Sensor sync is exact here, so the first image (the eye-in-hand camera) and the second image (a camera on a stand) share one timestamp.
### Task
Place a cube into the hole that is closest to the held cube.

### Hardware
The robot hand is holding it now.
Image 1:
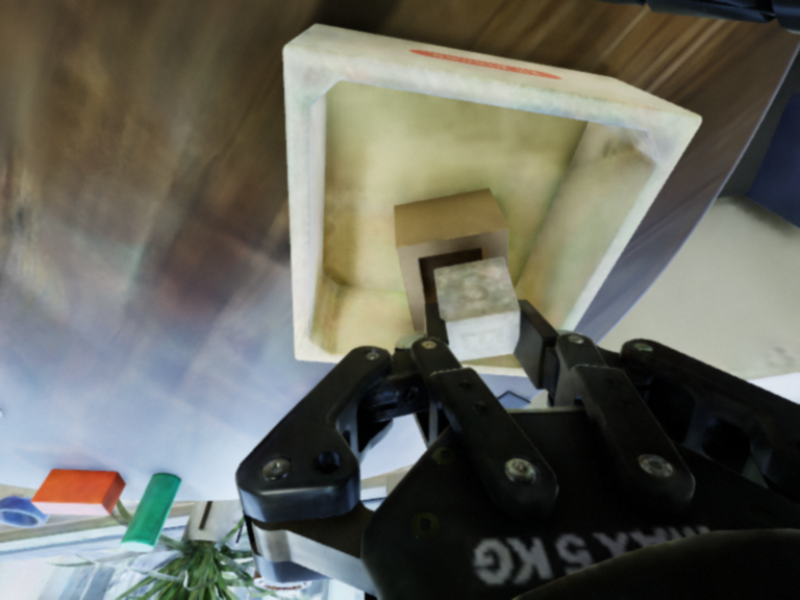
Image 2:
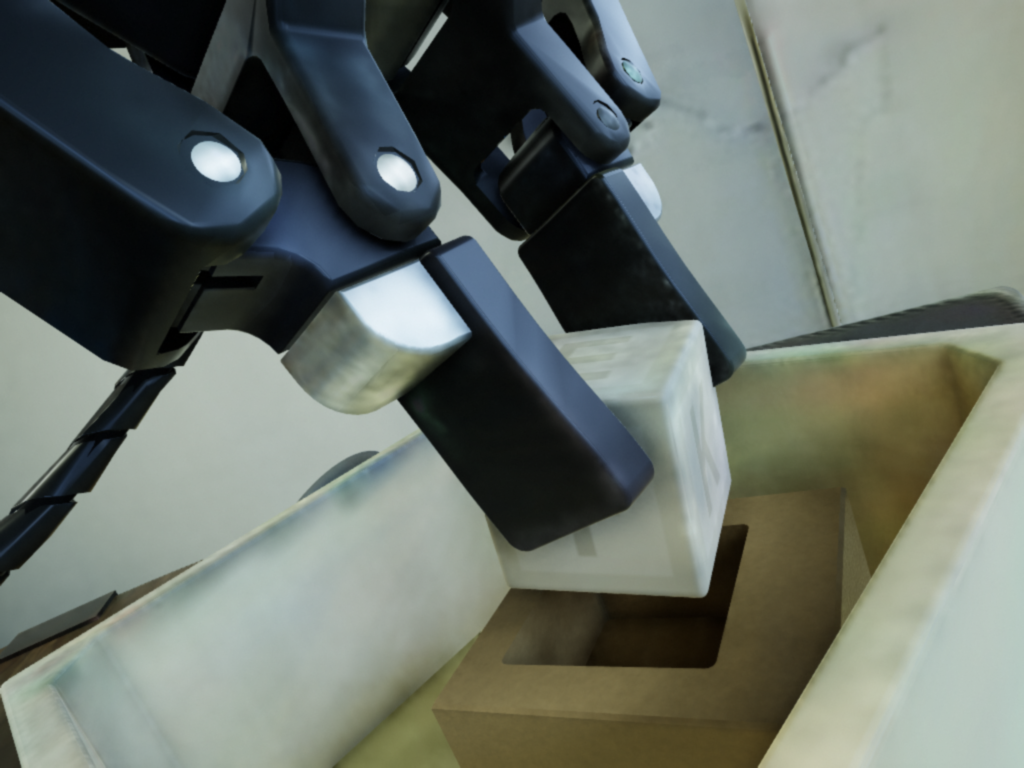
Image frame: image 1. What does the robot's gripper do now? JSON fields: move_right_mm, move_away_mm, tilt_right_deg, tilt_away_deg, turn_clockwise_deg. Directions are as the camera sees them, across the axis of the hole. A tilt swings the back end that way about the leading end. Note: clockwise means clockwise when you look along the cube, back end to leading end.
{"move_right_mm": -6.3, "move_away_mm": -0.1, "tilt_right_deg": 2, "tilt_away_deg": -8, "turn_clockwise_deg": 2}

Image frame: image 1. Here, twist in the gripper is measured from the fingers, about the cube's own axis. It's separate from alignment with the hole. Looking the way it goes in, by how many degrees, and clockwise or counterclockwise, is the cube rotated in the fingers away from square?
It's rotated 13° counterclockwise away from square.

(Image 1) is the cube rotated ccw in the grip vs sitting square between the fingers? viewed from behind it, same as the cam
yes
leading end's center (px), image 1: (470, 285)
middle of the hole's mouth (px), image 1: (455, 280)
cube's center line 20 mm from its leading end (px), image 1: (478, 319)
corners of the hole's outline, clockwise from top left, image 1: (416, 258), (488, 246), (490, 300), (426, 310)
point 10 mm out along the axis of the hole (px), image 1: (458, 293)
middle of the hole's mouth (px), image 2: (630, 590)
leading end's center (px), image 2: (625, 533)
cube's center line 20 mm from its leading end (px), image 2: (598, 421)
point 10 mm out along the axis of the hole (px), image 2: (608, 535)
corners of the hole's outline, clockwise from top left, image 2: (574, 539), (749, 523), (714, 668), (498, 664)
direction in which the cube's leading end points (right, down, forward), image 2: [0.25, 0.91, 0.32]
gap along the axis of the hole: 6.1 mm
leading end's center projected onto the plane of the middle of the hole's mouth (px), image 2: (637, 566)
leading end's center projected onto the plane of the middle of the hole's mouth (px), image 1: (468, 277)

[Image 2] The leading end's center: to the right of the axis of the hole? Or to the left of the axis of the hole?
right

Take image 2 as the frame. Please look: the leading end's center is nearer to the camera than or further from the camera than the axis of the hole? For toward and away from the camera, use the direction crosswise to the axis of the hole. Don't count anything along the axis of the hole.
further

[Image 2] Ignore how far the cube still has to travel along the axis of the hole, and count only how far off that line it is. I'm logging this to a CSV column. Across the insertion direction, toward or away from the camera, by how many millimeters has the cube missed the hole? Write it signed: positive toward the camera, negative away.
-5.9

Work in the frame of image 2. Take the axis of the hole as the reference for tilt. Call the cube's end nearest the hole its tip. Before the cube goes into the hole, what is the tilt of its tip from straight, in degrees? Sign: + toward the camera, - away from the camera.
-5°

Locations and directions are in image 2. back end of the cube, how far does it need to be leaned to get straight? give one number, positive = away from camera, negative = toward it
+5°
